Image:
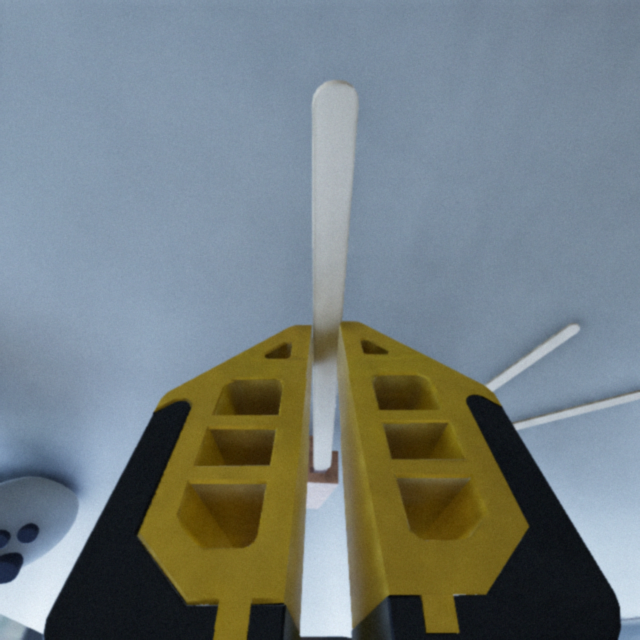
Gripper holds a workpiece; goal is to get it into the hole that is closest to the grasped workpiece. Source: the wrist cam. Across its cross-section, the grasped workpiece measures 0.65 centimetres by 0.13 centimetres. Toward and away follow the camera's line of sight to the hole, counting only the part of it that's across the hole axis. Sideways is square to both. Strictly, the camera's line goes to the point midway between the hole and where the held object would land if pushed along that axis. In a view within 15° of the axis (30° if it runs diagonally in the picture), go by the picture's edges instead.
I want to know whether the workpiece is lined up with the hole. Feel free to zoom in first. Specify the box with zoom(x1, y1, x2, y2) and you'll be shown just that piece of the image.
zoom(280, 400, 380, 500)
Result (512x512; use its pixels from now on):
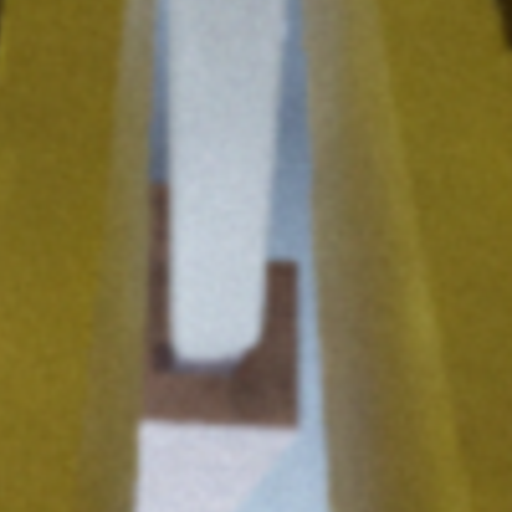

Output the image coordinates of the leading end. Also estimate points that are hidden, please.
(215, 350)

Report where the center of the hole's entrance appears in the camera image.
(203, 359)

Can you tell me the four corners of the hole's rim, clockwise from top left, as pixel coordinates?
(155, 341), (252, 347), (252, 377), (154, 372)

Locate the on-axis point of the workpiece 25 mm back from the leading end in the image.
(220, 210)

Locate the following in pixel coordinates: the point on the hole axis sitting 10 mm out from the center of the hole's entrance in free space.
(224, 325)

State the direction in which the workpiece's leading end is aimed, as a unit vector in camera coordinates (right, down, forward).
[-0.01, 0.63, 0.78]

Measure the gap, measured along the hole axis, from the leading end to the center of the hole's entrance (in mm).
4.2

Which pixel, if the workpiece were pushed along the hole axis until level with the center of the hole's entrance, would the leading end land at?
(207, 364)

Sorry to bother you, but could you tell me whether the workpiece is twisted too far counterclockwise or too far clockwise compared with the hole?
Counterclockwise

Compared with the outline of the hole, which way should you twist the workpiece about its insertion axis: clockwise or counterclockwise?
Twist it clockwise.

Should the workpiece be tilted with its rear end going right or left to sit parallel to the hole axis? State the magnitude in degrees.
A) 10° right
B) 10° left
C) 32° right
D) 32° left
A

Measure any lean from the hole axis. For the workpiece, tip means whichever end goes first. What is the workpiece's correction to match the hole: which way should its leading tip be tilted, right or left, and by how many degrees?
Left, 10 degrees

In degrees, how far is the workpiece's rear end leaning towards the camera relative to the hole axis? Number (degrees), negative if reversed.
-1

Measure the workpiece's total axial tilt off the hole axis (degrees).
10
